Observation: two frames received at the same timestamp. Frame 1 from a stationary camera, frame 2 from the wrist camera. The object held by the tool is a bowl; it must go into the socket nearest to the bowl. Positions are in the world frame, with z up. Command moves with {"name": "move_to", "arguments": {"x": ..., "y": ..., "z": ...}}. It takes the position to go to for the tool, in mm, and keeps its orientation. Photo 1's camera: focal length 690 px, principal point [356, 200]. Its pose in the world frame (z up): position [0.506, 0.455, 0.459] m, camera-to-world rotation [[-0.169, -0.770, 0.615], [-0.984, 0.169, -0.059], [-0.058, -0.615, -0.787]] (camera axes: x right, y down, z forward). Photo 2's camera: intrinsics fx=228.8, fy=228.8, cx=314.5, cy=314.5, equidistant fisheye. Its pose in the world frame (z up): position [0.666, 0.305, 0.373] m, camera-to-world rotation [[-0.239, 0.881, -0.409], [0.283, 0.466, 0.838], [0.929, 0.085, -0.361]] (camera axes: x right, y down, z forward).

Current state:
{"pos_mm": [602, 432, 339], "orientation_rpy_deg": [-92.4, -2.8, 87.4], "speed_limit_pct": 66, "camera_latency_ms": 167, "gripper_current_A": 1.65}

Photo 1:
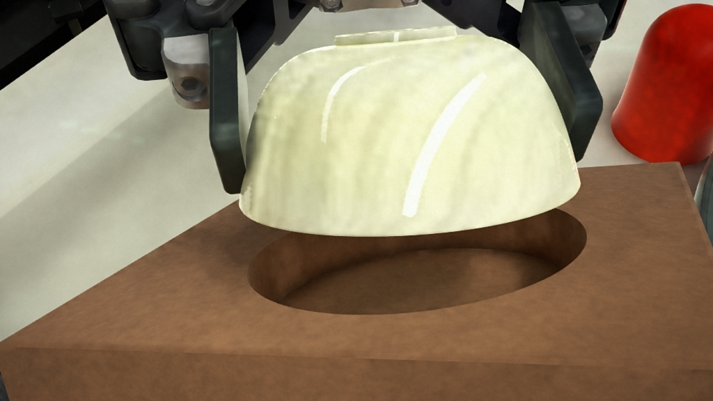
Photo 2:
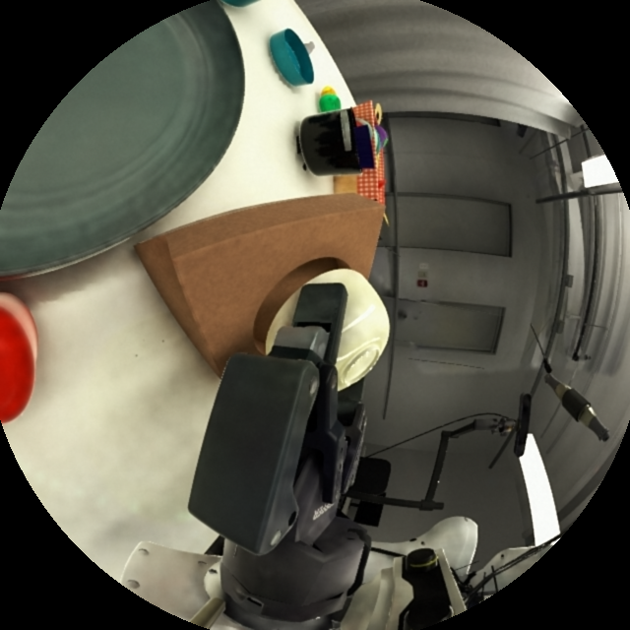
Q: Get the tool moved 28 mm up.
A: {"name": "move_to", "arguments": {"x": 602, "y": 432, "z": 367}}
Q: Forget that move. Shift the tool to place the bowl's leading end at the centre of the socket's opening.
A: {"name": "move_to", "arguments": {"x": 593, "y": 432, "z": 327}}
